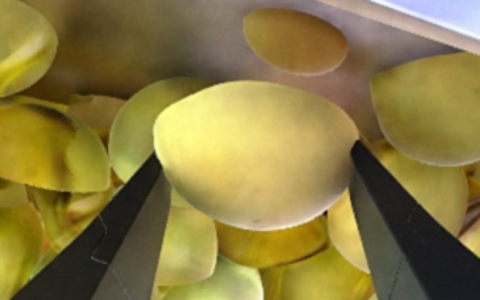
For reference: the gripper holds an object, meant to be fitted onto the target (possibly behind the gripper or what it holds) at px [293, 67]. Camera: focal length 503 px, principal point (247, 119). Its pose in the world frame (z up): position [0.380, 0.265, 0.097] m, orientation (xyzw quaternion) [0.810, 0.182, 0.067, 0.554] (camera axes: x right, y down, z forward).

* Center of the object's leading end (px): (257, 141)
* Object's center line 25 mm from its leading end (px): (261, 209)
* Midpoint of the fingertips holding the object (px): (258, 150)
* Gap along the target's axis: 26.8 mm
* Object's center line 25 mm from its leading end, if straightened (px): (251, 215)
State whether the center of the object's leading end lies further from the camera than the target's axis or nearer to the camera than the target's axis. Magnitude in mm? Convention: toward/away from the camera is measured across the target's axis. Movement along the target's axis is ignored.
Further, 3.4 mm
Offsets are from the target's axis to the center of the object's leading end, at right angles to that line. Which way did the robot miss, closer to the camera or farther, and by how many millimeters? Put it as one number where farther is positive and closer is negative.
+3.4 mm
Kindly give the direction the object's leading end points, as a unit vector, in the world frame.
[-0.04, -0.25, -0.97]
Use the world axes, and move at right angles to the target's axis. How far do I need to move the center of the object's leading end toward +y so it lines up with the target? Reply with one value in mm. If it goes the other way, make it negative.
7.1
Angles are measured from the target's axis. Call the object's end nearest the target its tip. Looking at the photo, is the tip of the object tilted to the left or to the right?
To the left.
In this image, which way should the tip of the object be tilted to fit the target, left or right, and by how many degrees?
Right, 7 degrees
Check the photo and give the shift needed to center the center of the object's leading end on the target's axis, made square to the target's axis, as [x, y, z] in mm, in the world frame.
[8.0, 7.1, 0.0]
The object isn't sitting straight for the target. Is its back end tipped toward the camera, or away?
Toward
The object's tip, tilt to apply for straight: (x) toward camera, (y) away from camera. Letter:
x
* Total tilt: 15 deg
